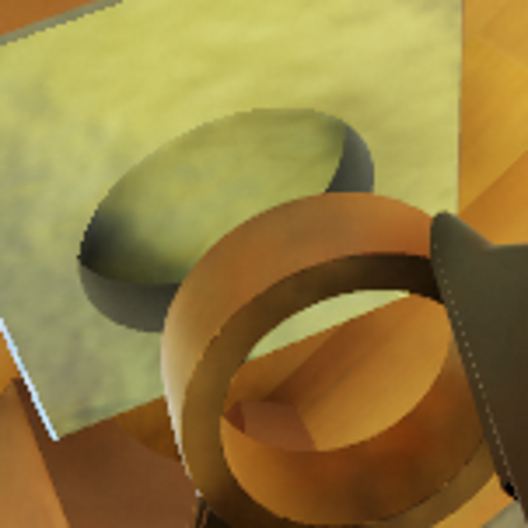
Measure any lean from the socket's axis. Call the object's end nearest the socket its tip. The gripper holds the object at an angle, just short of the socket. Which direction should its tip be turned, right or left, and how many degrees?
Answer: Left, 2 degrees
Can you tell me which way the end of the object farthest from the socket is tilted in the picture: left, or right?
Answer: Left
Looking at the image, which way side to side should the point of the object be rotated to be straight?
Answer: Left
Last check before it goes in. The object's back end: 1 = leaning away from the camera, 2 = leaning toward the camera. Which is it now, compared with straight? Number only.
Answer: 2
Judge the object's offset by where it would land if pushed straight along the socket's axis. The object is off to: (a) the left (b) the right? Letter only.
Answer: b
